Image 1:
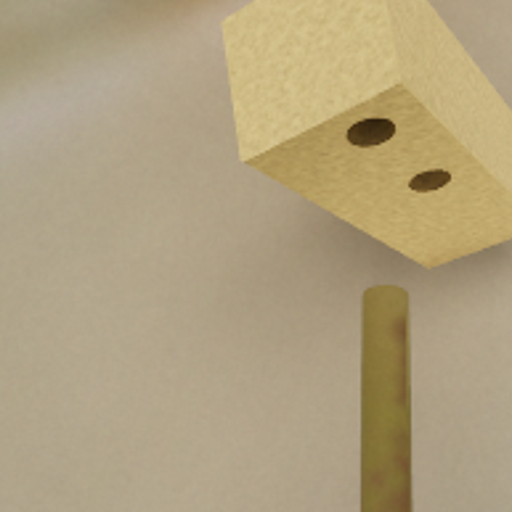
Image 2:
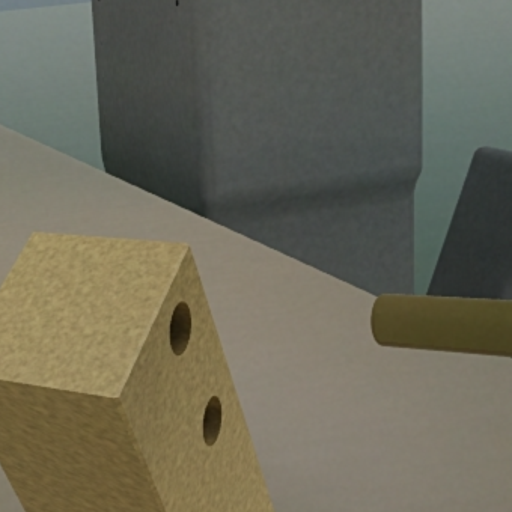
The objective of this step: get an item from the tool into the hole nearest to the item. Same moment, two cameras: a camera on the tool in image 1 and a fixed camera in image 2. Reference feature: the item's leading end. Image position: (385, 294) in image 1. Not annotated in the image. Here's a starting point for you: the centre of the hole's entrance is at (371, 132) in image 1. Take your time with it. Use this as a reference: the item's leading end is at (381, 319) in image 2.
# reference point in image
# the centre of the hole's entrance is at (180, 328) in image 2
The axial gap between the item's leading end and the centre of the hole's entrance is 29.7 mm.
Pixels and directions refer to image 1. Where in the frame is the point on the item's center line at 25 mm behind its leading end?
(386, 462)
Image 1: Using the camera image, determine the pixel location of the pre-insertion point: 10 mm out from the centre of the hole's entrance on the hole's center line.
(381, 188)
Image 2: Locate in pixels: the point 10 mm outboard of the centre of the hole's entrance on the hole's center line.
(245, 336)
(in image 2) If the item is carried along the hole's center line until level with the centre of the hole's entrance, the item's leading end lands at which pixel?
(171, 298)
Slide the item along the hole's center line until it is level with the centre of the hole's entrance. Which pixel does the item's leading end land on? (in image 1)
(353, 115)
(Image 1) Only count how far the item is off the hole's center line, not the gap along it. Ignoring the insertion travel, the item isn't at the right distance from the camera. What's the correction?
Move it farther from the camera.
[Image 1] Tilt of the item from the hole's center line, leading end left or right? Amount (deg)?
right, 9 degrees
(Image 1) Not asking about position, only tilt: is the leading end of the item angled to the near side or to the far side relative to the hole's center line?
far side
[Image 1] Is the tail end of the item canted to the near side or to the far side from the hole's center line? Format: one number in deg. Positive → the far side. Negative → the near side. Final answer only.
-6
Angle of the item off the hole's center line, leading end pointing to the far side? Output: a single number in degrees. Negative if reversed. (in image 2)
11
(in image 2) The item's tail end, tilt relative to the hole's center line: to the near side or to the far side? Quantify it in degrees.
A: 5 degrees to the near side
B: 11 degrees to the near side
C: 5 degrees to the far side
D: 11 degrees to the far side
B
